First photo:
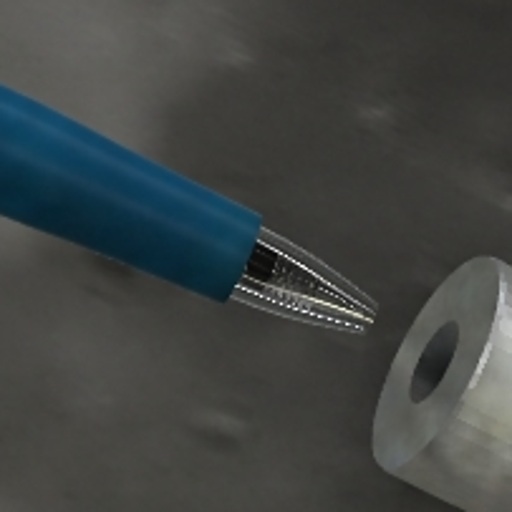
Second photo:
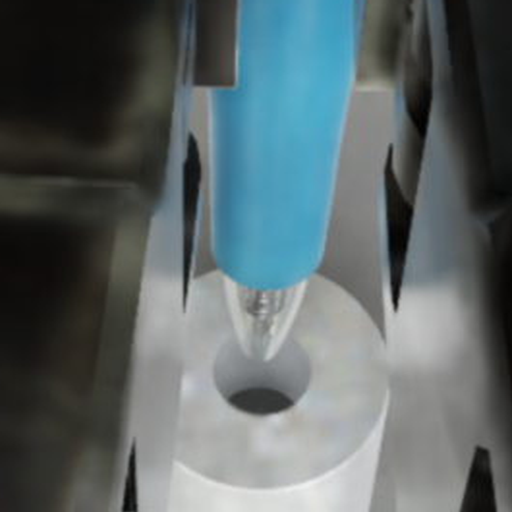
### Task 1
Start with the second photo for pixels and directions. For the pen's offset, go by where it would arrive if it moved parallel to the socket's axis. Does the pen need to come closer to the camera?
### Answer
No.
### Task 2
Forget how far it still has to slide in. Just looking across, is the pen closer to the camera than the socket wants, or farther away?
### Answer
closer
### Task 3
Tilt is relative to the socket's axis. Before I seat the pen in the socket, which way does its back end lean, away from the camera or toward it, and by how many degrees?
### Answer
Away from the camera, by 7 degrees.
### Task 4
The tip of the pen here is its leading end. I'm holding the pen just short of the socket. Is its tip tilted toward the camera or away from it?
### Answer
Toward the camera.
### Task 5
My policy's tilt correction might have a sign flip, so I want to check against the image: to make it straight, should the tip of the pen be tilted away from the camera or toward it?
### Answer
The tip should be tilted away from the camera.
